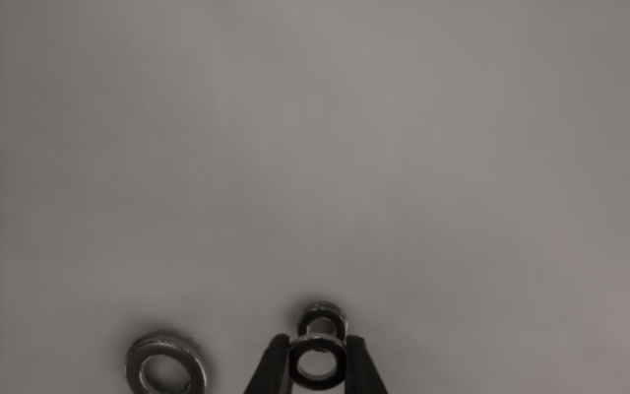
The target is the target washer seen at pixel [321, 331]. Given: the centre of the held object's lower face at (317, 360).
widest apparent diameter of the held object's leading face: 67 px
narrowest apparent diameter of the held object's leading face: 53 px
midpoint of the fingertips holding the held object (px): (317, 348)
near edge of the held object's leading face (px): (320, 332)
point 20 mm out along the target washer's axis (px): (317, 368)
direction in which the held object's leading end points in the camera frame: [0.01, -0.31, 0.95]
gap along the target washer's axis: 30 mm
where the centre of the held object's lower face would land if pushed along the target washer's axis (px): (323, 305)
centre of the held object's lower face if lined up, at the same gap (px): (314, 392)

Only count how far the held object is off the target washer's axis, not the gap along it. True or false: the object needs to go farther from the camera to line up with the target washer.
True

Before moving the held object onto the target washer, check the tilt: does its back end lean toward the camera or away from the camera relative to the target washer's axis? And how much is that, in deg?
5° away

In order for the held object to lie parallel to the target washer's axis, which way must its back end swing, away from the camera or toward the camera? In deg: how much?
5° toward

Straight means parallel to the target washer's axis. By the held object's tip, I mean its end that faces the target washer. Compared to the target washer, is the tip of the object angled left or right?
Left.
